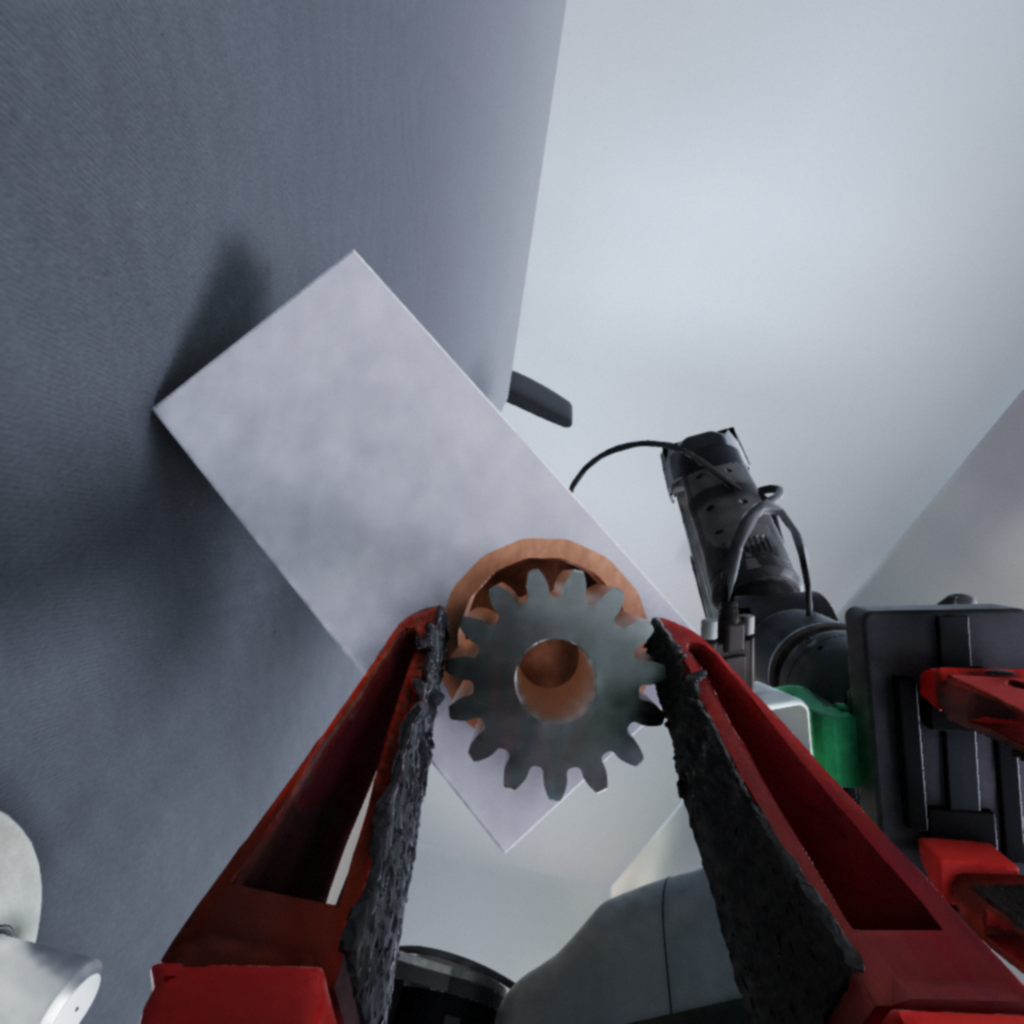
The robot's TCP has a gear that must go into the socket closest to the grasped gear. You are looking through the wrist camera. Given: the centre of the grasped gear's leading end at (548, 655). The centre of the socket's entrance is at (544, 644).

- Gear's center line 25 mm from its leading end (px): (555, 680)
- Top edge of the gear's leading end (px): (547, 568)
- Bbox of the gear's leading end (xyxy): [462, 569, 633, 747]
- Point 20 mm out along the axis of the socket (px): (550, 662)
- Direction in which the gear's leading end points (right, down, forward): [0.02, 0.14, 0.99]
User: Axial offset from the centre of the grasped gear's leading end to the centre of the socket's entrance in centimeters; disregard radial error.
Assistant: Can't tell exactly from nearly end-on: roughly 0 to 0.4 cm. A look from the side would settle it.
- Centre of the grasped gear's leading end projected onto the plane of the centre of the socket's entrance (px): (547, 654)
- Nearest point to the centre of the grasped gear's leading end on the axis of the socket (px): (544, 646)
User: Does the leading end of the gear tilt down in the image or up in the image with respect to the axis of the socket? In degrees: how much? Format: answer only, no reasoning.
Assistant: Down, 1 degree
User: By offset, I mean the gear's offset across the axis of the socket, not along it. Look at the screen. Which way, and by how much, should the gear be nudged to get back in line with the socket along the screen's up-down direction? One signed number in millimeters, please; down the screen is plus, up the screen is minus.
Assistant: -2 mm
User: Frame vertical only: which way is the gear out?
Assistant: Toward the bottom
